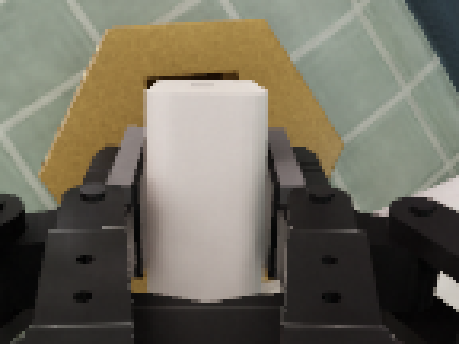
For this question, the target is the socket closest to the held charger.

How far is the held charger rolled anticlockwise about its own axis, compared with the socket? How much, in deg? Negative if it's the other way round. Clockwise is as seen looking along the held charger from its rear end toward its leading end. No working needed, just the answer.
-4
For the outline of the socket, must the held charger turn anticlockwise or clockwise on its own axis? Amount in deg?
4° anticlockwise
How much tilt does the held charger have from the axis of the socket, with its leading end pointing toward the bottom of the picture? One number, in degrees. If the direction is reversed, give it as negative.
-4
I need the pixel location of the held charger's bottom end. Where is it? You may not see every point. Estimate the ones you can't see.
(205, 165)
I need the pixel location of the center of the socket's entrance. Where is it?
(198, 161)
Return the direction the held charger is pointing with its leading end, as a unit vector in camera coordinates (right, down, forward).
[-0.02, -0.09, 1.00]
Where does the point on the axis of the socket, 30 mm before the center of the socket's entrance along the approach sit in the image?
(222, 175)
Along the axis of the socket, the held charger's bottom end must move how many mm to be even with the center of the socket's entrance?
Can't tell exactly from nearly end-on: roughly 0 to 19 mm. A side view would settle it.
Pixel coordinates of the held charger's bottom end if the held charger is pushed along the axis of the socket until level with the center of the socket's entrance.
(199, 161)
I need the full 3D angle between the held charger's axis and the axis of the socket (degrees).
13
